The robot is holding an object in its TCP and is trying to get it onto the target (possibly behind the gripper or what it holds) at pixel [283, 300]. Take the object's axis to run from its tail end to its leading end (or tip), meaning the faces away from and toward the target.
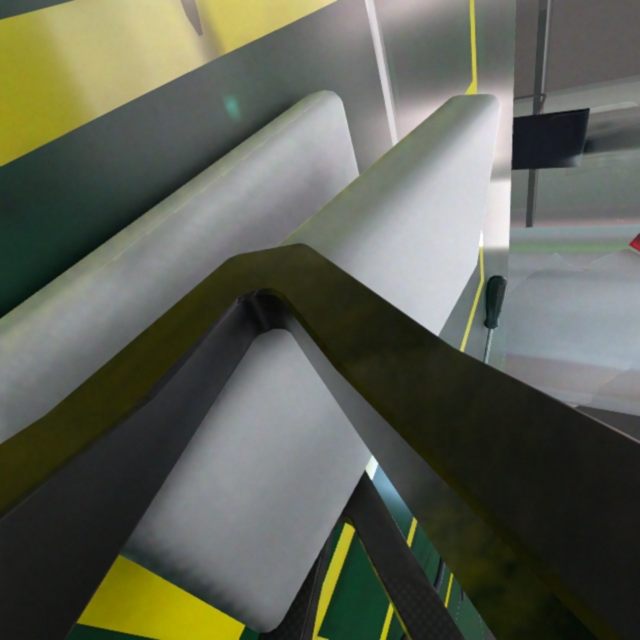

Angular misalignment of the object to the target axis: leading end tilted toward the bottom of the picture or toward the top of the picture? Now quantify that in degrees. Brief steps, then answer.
Leading end at [352, 297]
10 mm back along its center line: [382, 306]
If it were straight, that would be at [383, 300]
The difference has a component of 6.3 px toward the bottom of the picture
At about 3.53 px/mm, that's 6.3 / 3.53 = 1.8 mm
Its tail end leans asin(1.8 / 10) = 10° that way, so its leading end points toward the top of the picture
Answer: up, 10°

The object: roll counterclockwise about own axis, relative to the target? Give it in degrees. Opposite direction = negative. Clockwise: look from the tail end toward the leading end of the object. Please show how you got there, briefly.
Across its leading end, its midline runs from [337, 188] to [361, 369]
Matched to the target, that would run from [334, 191] to [363, 366]
So it's rolled about 3° clockwise
Answer: -3

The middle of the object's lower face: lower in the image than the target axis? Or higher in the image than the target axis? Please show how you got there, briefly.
Leading end at [352, 297], target at [283, 300]
Gap along the axis ≈ 22.8 mm
Pushed straight on, it lands at [290, 293]
Its miss has a component of 7.5 px toward the top of the picture
Scale that way ≈ 3.07 px/mm
Offset = 7.5 / 3.07 = 2.4 mm
Answer: higher

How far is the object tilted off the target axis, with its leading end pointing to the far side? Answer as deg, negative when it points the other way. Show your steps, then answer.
Leading end at [352, 297]
10 mm back along its center line: [382, 306]
If it were straight, that would be at [383, 300]
The difference has a component of 0.1 px to the far side
At about 1.31 px/mm, that's 0.1 / 1.31 = 0.1 mm
Its tail end leans asin(0.1 / 10) = 1° that way, so its leading end points to the near side
Answer: -1

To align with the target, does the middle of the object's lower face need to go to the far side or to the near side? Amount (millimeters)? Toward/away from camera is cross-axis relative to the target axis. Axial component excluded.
near side, 3.4 mm

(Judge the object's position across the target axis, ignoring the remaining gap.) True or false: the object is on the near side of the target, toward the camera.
False
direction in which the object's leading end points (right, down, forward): [-0.83, -0.27, 0.49]
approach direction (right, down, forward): [-0.85, -0.10, 0.52]
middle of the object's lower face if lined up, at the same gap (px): [346, 305]
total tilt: 10°
